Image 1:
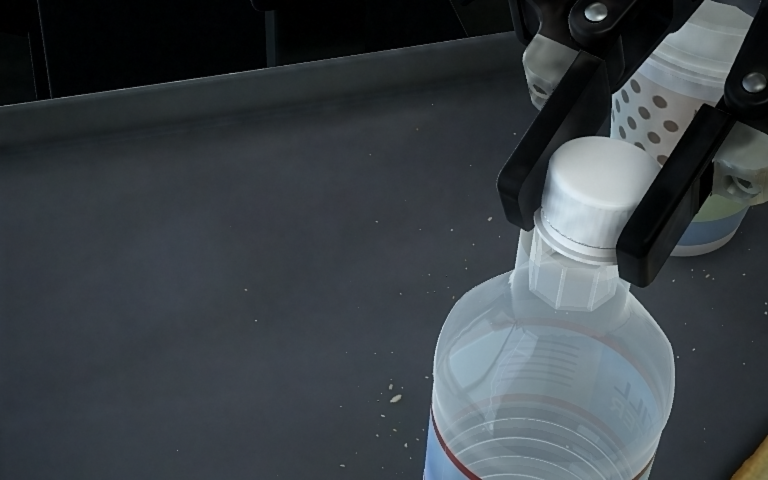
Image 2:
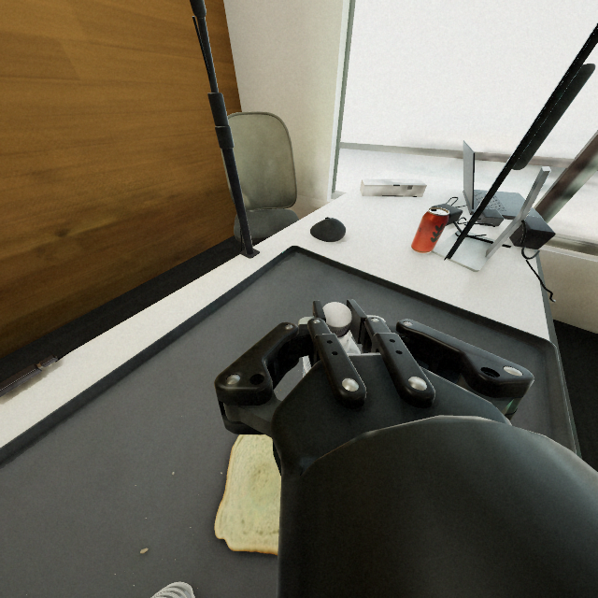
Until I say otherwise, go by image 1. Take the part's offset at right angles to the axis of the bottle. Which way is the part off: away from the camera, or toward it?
toward
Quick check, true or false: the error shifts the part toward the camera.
True
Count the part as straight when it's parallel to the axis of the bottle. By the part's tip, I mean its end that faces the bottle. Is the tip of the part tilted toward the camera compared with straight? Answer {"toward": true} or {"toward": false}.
{"toward": true}
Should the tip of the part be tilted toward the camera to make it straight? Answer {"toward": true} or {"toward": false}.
{"toward": false}
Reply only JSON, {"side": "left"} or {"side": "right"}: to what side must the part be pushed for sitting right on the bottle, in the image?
{"side": "left"}
